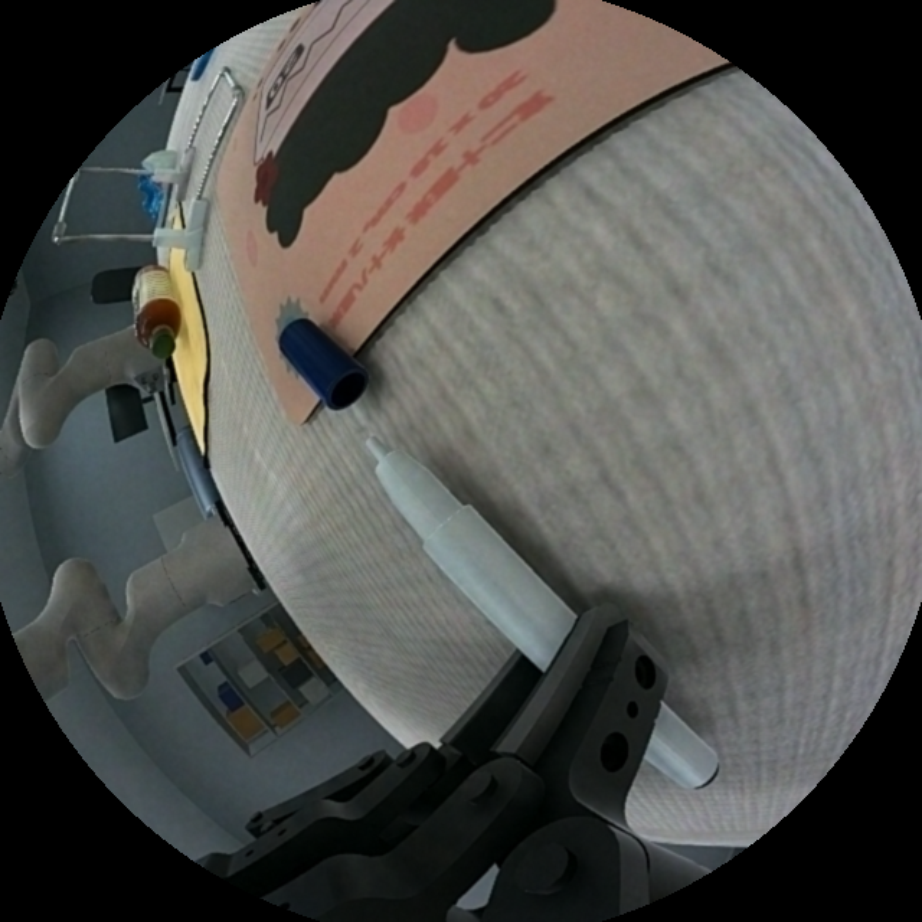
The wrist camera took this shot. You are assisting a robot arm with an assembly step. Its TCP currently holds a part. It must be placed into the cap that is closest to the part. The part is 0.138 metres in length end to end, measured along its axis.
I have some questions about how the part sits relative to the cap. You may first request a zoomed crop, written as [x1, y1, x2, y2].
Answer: [260, 290, 490, 520]
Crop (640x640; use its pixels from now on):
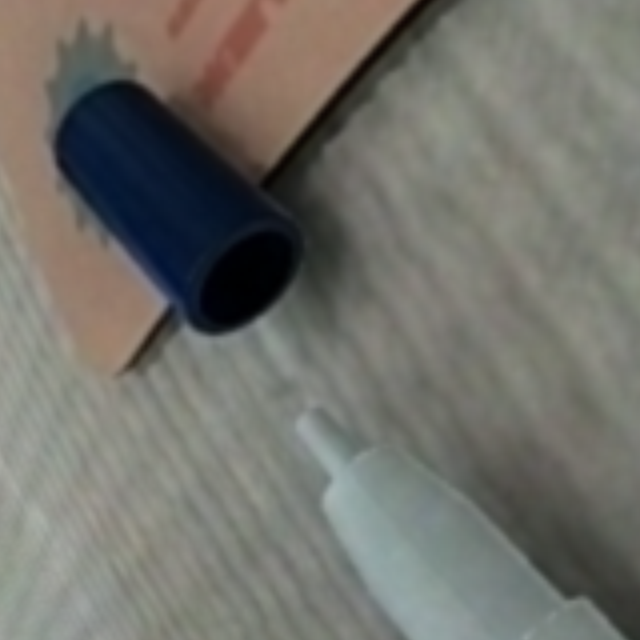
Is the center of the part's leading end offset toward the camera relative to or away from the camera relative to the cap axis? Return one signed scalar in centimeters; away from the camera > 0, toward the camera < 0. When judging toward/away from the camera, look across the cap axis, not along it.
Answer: -0.65
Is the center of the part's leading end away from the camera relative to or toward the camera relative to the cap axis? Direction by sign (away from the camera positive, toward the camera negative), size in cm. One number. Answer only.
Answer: -0.65
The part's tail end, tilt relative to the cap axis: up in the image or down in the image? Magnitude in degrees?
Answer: Down, 3°
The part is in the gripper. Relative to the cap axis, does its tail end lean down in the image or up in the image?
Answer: Down
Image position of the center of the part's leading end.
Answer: (309, 418)
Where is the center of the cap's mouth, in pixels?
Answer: (247, 278)
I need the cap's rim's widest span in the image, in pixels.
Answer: 116 px
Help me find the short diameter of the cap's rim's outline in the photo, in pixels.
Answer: 65 px
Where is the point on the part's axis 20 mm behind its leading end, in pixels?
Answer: (463, 595)
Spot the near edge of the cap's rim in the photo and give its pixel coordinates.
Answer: (224, 252)
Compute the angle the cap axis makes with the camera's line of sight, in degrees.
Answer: 55°
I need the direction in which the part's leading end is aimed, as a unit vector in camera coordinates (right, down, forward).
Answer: [-0.67, -0.71, 0.21]
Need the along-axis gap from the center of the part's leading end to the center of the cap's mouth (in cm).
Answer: 1.94 cm
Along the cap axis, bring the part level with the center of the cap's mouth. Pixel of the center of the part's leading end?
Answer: (184, 285)
